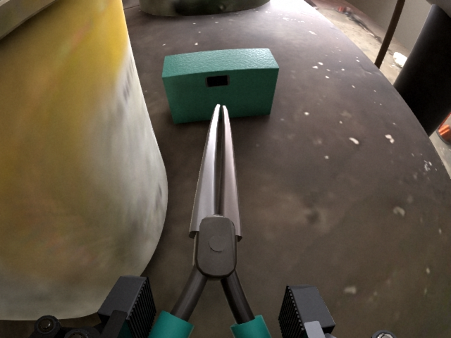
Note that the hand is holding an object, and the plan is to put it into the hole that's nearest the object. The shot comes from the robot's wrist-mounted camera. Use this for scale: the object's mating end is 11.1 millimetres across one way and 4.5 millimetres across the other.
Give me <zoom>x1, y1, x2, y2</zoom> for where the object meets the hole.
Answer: <zoom>170, 20, 300, 150</zoom>
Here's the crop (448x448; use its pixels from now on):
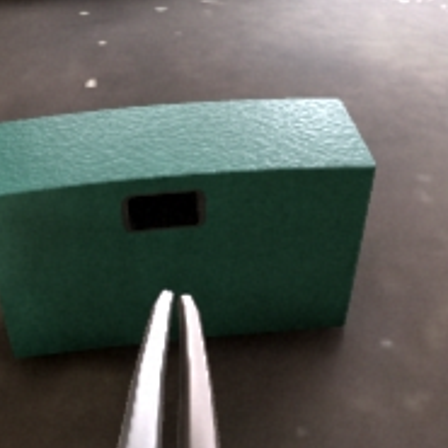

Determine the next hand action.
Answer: Tilt the object's tail end 6.4° to the right and 10.3° away from the viewer, pivoting on its leading end. Twist it 14.0° anticlockwise, as seen from its tail end. Shift the object 3 mm away from the viewer. Then push it straight in.

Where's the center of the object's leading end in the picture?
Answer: (176, 298)

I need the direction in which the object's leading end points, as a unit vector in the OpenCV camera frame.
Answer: [0.01, -0.77, 0.64]

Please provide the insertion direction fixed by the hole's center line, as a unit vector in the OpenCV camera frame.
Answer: [-0.12, -0.85, 0.51]

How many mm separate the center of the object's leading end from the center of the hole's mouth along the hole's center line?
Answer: 30 mm

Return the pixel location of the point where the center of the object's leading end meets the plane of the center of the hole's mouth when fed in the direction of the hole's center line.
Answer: (159, 201)

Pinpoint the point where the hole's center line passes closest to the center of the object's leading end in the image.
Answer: (180, 308)

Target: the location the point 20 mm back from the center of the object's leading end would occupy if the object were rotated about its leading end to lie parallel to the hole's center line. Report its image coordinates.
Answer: (190, 383)
